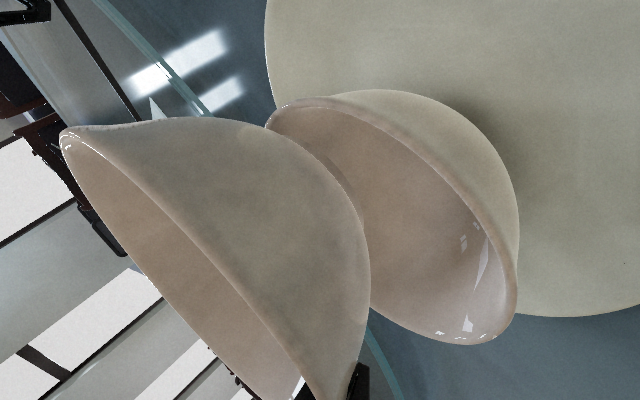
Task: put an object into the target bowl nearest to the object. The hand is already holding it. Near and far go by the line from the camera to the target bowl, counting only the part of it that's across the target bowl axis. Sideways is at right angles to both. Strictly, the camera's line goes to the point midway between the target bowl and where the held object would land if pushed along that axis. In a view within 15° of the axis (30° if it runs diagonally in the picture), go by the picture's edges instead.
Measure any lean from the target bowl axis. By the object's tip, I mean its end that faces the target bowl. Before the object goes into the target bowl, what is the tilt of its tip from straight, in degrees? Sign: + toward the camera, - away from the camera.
-5°

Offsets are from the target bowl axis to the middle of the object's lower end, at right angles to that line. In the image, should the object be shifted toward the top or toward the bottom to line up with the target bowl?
Toward the bottom
